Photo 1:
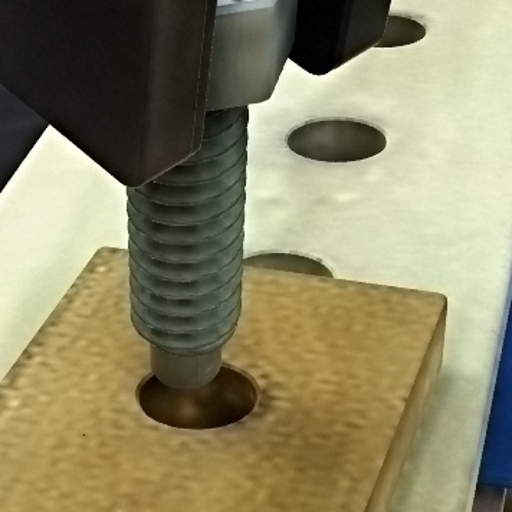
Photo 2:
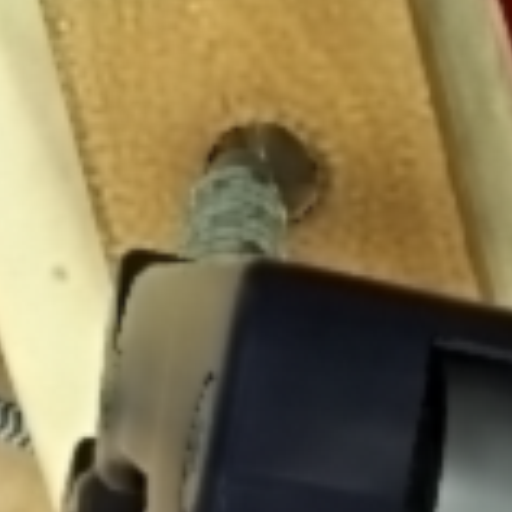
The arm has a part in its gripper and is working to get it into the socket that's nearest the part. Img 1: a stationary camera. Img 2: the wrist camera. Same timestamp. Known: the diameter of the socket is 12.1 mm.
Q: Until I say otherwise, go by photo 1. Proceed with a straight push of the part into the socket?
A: Not yet. Tilt the part's tail end 16° away from the camera, pivoting on its leading end. Move the part 1.2 mm right and 1.7 mm toward the camera. Then slide it straight in.
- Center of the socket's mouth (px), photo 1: (197, 393)
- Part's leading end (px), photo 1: (185, 364)
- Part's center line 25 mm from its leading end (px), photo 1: (185, 186)
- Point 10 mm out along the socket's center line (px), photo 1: (196, 310)
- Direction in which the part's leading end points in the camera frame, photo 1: [0.05, 0.61, 0.79]
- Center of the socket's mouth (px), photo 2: (261, 177)
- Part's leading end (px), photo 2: (240, 175)
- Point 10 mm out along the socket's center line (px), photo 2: (241, 204)
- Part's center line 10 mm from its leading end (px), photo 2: (234, 223)
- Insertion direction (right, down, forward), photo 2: [0.29, -0.17, 0.94]
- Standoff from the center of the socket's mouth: 2.4 mm
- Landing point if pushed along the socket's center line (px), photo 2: (245, 169)
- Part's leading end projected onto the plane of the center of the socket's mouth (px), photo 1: (186, 384)
